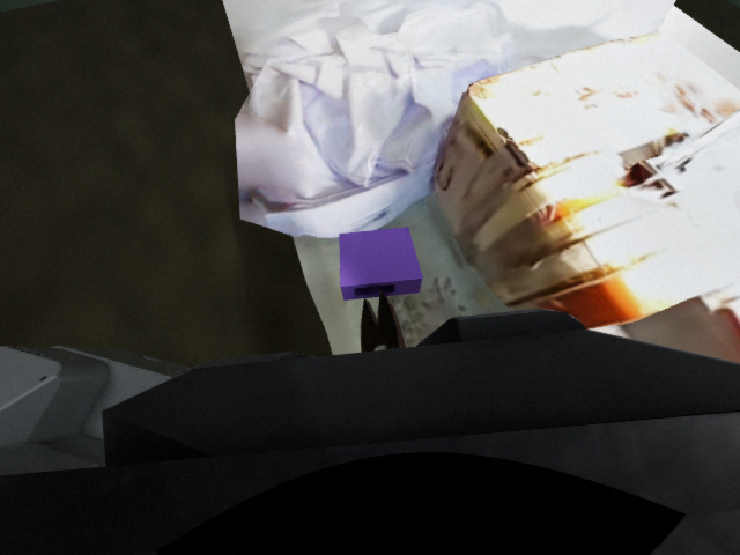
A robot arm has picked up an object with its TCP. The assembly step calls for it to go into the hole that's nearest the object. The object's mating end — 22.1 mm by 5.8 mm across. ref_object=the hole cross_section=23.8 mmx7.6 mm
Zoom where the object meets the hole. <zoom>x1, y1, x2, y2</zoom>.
<zoom>330, 250, 450, 370</zoom>
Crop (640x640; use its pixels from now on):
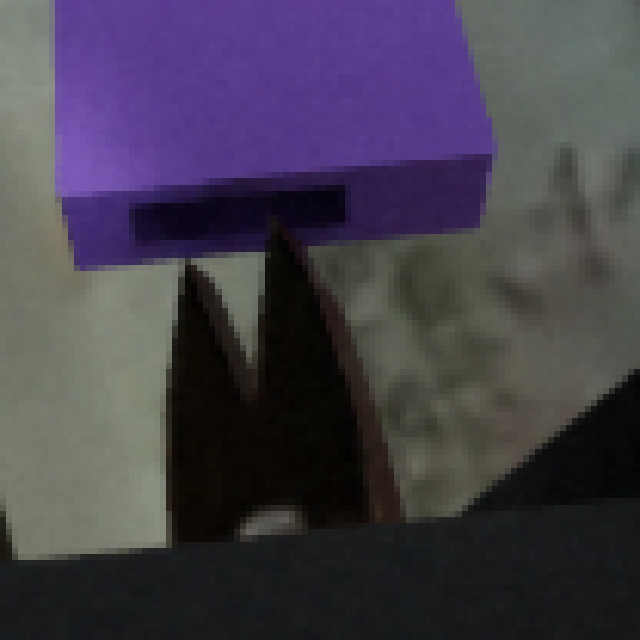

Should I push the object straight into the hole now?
Not yet. Turn the object 30 degrees clockwise, as seen from its back end. Then guide it straight in.

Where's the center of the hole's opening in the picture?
(238, 215)

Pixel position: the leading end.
(241, 245)

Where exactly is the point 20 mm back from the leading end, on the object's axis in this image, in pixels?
(264, 413)

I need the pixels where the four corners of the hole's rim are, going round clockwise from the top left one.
(127, 206), (347, 184), (345, 223), (134, 245)

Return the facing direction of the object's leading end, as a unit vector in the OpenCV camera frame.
[-0.10, -0.78, 0.62]

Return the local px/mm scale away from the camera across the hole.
5.2

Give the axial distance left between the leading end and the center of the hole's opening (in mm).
3.7

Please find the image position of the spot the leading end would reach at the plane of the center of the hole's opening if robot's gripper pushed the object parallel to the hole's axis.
(237, 217)
